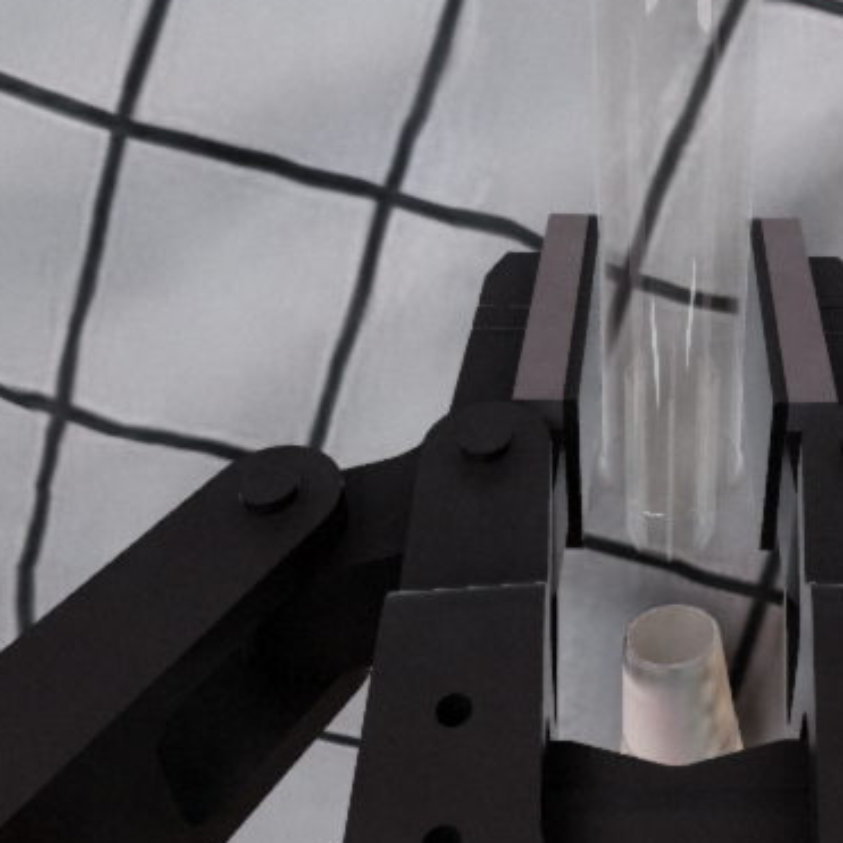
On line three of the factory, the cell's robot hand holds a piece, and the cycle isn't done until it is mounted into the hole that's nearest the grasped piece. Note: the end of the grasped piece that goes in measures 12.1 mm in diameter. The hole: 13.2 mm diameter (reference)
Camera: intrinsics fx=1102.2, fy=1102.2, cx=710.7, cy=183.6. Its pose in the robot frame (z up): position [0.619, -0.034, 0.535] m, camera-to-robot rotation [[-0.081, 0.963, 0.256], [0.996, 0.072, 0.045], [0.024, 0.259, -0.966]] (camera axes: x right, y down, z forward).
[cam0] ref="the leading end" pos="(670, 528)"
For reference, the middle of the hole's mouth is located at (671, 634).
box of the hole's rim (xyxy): [628, 606, 714, 664]
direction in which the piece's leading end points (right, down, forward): [-0.03, 0.88, 0.48]
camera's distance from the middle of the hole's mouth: 18.2 cm
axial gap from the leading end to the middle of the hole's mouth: 18 mm
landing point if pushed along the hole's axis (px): (679, 632)

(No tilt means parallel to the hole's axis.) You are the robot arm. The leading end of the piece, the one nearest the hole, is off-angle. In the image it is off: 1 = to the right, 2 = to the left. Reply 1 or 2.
2

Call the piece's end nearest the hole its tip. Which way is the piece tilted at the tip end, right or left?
Left

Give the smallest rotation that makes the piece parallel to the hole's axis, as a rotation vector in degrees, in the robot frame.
[2, -13, 5]

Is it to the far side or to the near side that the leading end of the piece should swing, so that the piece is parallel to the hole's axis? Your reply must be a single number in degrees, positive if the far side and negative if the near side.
-13

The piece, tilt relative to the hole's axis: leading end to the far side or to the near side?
far side

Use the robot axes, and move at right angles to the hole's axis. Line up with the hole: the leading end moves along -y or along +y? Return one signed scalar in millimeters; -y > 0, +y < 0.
1
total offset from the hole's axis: 1 mm
